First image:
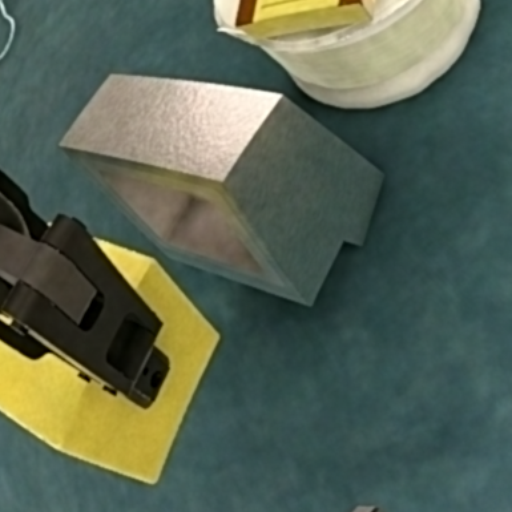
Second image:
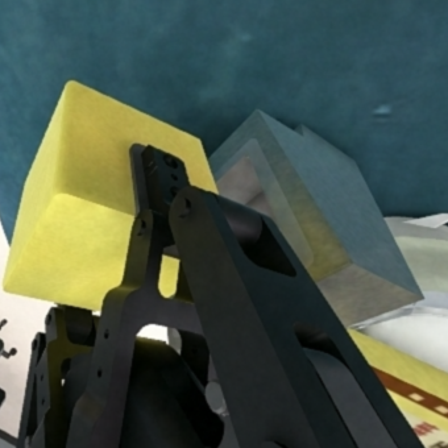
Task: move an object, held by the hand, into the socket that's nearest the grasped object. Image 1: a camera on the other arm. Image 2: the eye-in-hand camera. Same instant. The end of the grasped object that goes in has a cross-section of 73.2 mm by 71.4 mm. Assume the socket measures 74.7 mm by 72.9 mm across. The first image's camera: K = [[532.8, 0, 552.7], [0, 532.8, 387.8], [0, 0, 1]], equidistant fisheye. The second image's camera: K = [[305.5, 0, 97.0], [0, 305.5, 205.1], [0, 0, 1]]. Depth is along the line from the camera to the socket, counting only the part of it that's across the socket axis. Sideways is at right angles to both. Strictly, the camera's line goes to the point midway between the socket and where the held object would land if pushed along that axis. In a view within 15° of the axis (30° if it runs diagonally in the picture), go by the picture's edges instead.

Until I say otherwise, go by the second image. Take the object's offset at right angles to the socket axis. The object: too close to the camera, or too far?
Too close
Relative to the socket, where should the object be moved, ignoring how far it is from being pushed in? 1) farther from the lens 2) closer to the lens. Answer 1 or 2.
1
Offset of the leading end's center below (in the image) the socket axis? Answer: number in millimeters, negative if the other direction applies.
6.5
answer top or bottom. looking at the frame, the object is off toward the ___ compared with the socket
bottom
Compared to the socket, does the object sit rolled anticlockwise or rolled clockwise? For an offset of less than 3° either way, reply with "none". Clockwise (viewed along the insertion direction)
none
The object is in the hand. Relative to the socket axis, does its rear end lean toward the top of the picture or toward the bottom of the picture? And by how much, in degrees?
Down, 3°
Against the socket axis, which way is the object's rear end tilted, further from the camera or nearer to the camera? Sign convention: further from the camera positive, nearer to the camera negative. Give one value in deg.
-4
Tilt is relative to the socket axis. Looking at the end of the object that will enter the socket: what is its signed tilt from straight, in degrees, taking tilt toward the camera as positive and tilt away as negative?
-4°
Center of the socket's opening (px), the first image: (183, 224)
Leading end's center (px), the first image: (135, 279)
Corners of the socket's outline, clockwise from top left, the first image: (94, 168), (209, 197), (271, 278), (166, 243)
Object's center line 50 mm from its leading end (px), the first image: (80, 385)
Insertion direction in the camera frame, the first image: [0.30, -0.92, 0.26]
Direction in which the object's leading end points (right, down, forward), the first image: [0.29, -0.89, 0.35]
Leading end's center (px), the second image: (169, 229)
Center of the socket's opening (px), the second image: (214, 236)
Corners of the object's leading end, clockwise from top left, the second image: (201, 139), (244, 249), (137, 320), (128, 218)
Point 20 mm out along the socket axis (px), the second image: (186, 223)
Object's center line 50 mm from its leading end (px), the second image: (82, 198)
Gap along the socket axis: 32.9 mm
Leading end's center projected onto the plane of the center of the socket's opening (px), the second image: (218, 250)
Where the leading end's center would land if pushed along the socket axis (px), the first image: (171, 212)
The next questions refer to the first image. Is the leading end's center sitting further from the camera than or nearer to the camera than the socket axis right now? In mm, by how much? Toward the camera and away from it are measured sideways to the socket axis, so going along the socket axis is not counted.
Nearer, 7.6 mm
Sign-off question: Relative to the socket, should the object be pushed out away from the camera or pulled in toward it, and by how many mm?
Out away from the camera, 7.6 mm
